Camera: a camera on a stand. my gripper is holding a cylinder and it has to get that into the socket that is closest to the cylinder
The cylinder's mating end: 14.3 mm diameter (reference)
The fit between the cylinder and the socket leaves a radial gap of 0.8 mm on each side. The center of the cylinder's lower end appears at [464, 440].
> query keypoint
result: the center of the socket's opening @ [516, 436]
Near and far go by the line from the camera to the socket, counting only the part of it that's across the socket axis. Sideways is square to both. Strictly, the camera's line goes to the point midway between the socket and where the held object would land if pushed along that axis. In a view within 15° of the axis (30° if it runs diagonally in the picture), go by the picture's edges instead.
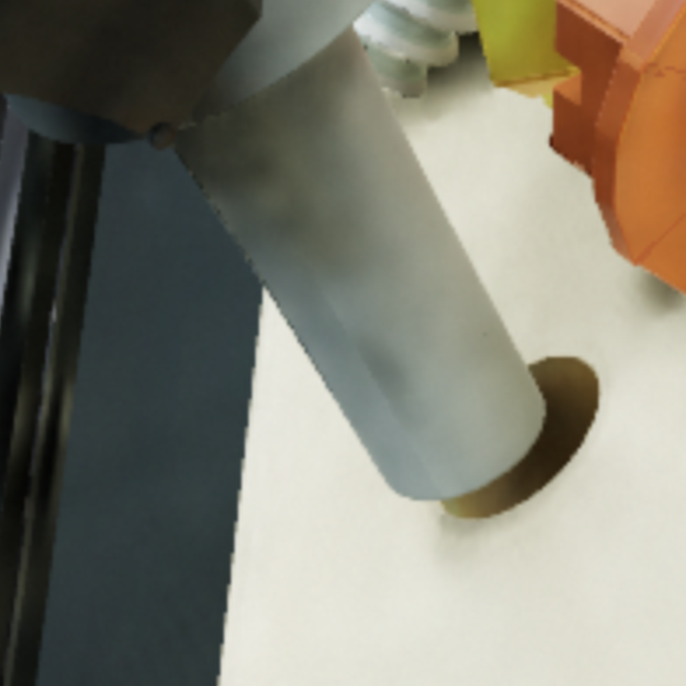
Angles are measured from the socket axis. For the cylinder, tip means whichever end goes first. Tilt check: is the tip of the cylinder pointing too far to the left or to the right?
left

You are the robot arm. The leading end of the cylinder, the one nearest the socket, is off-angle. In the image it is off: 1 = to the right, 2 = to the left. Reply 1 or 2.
2

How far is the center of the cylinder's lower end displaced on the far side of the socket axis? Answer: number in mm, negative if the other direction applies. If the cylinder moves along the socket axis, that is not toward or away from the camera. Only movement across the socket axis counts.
-2.1

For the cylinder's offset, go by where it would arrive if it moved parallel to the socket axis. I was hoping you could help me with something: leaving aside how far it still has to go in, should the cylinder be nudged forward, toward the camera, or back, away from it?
back
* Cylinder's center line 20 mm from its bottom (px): [357, 253]
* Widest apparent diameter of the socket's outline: 202 px
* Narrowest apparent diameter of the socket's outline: 108 px
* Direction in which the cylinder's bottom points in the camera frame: [0.45, 0.70, 0.56]
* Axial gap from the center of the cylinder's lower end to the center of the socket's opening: 4.5 mm
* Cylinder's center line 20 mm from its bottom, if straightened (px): [305, 282]
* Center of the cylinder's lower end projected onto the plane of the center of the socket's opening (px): [498, 474]
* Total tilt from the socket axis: 13°
